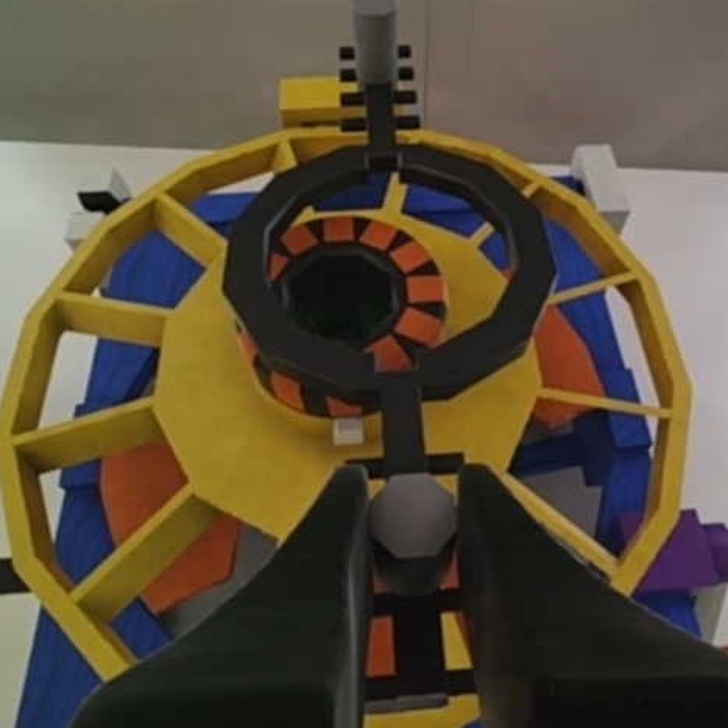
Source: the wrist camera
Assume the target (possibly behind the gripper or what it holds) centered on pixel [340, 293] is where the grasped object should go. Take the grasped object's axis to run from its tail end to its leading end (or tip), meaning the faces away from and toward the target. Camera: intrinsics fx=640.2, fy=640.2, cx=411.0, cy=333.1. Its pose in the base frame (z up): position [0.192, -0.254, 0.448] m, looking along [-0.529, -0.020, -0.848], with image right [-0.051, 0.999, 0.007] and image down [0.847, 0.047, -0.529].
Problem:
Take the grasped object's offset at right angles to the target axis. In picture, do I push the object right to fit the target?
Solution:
No

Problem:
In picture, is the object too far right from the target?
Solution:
Yes

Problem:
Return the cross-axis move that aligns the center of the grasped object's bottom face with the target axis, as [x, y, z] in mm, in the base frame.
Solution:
[0.2, -15.0, 0.0]
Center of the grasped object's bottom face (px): (390, 267)
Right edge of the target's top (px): (445, 284)
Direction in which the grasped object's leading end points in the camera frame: [-0.01, 0.58, 0.81]

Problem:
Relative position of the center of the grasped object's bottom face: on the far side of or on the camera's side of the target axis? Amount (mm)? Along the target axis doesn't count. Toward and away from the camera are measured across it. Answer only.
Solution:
2.2 mm to the camera's side

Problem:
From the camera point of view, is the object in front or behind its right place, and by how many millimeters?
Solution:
In front, 2.2 mm
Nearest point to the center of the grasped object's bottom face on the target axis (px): (335, 265)

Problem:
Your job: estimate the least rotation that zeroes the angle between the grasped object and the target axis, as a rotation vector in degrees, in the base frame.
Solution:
[0, 4, 0]
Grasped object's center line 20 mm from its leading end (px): (388, 213)

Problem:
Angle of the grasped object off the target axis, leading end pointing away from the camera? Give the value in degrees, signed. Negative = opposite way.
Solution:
-4
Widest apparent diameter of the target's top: 211 px
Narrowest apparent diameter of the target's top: 172 px

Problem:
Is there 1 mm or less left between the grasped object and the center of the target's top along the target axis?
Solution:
No
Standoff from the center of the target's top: 13.0 mm
